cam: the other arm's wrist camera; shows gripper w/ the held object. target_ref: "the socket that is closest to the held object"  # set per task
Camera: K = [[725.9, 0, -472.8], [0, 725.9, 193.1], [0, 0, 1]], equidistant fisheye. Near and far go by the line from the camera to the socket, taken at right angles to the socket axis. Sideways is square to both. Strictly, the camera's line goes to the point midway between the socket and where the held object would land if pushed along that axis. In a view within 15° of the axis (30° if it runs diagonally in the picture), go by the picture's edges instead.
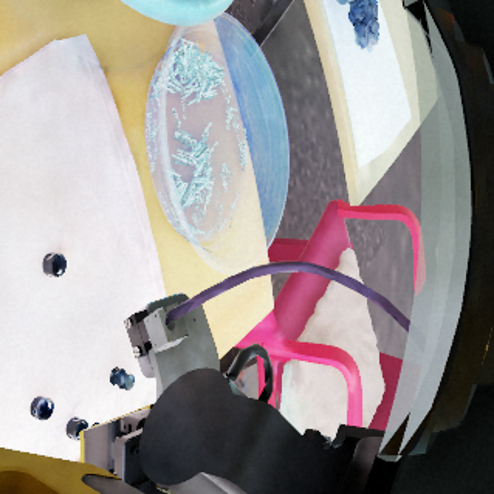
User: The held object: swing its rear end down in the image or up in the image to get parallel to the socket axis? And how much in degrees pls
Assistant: Can't tell exactly from this view: probably between 8° up and 22° down. I'd look again from closer, or from another side.

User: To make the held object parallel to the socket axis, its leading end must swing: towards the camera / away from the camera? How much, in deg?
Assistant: Unclear from this view: probably between 29° towards and 1° away. A closer look or another angle would help.

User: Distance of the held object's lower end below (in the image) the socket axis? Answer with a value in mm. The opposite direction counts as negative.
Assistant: -3

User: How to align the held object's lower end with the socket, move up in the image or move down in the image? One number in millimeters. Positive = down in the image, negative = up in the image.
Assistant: 3

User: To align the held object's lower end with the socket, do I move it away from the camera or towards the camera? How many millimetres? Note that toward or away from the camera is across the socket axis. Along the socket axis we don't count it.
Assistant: away, 2 mm
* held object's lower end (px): (94, 431)
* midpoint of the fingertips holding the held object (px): (95, 432)
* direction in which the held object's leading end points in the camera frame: [0.11, 0.02, 0.99]
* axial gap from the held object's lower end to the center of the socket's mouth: 15 mm
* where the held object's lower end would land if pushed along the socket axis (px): (81, 426)
